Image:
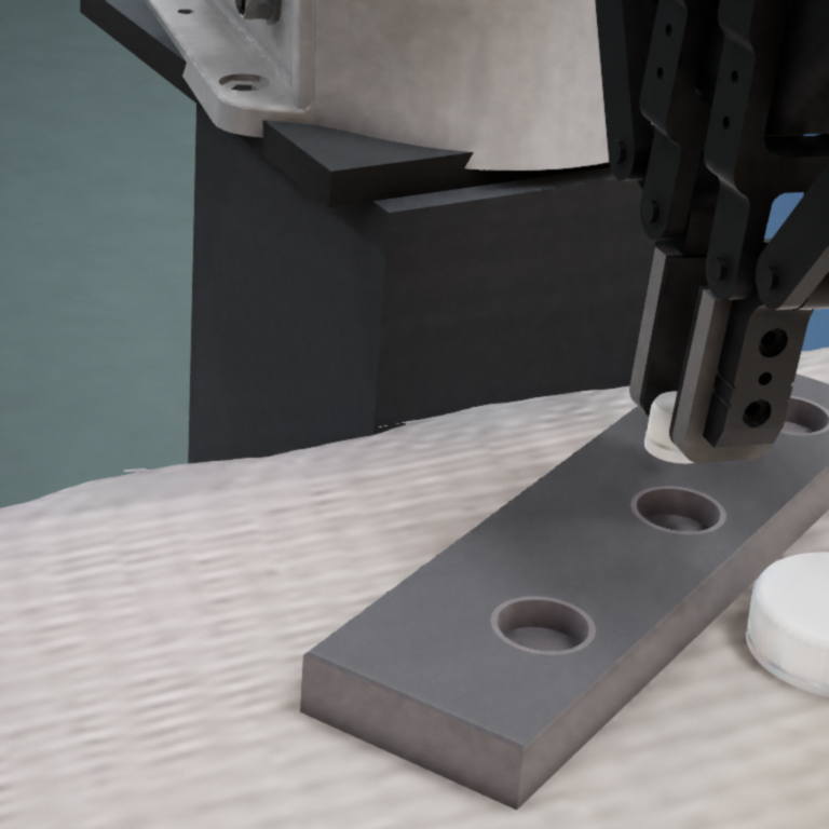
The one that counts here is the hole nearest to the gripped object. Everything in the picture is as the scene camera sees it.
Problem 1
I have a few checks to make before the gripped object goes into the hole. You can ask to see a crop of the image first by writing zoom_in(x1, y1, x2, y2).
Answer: zoom_in(560, 410, 730, 580)
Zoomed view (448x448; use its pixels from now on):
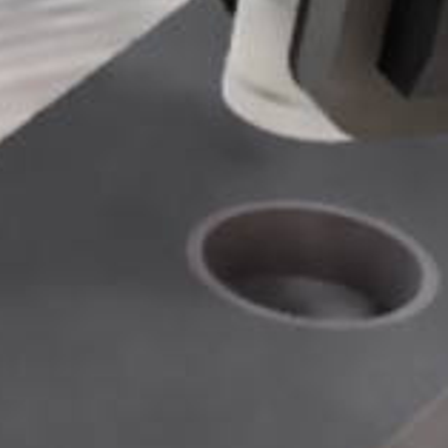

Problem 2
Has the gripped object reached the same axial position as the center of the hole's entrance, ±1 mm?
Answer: no

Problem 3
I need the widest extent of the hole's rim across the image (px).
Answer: 224 px

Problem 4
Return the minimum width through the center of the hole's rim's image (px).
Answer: 108 px

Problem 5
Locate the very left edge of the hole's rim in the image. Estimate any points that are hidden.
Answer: [200, 246]

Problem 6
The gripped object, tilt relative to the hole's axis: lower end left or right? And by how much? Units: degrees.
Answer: right, 1°

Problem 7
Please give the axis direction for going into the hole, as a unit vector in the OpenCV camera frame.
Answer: [-0.07, 0.89, 0.46]

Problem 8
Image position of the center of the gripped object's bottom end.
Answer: [308, 98]

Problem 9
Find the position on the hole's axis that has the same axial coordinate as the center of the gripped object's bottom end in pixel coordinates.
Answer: [337, 92]

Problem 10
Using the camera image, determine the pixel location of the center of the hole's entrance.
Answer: [312, 263]

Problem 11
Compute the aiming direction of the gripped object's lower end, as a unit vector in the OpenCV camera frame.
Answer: [-0.06, 0.89, 0.46]

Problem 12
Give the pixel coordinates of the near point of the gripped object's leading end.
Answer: [302, 139]

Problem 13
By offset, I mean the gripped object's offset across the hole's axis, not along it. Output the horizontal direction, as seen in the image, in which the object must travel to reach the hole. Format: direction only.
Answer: right

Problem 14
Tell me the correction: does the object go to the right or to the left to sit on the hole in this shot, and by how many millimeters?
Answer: To the right, 2.2 millimeters

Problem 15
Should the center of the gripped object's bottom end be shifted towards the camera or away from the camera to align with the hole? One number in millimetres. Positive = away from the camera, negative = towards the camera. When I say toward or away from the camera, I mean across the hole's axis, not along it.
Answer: +1.8

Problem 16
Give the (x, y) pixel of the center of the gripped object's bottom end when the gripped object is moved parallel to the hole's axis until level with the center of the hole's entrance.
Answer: [284, 269]

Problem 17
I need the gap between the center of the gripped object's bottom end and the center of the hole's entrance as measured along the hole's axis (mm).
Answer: 15.9 mm
